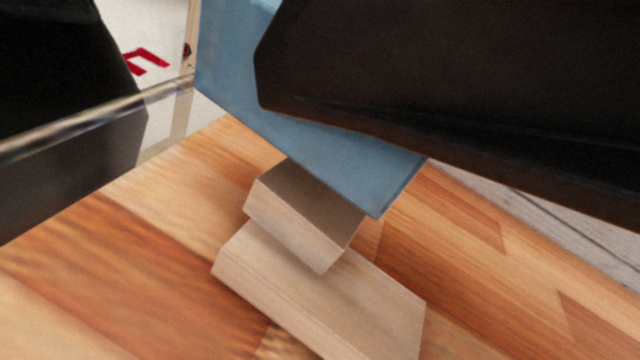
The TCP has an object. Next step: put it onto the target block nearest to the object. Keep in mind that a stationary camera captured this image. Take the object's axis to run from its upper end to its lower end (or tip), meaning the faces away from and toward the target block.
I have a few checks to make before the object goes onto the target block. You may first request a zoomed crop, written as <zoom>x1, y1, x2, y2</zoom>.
<zoom>140, 0, 460, 320</zoom>
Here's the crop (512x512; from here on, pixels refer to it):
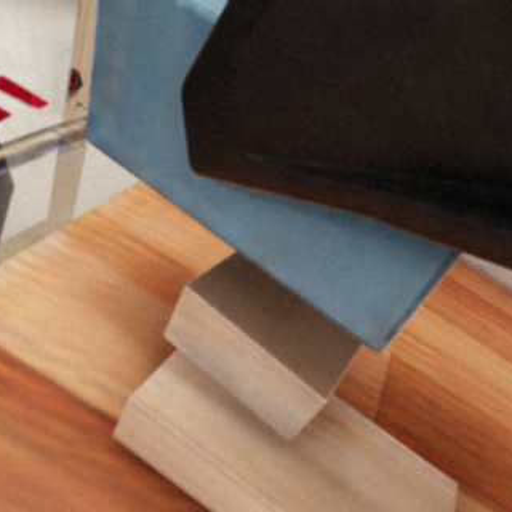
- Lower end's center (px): (265, 213)
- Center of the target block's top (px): (295, 299)
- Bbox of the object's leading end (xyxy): [81, 116, 430, 359]
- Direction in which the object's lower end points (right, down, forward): [-0.35, 0.69, 0.63]
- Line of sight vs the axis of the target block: 51°
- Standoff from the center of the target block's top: 0.009 m
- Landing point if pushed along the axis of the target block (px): (248, 248)
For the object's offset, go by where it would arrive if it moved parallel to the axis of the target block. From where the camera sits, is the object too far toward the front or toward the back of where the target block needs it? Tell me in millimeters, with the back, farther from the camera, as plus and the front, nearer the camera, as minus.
+6 mm
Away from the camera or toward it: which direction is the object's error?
Away from the camera.
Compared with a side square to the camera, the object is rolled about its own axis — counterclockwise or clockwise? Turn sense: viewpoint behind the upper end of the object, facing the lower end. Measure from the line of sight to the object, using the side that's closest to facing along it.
Clockwise
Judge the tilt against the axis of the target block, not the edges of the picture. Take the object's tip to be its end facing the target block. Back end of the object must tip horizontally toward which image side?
Right
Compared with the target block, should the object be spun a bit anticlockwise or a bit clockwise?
anticlockwise
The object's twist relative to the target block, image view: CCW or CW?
CW
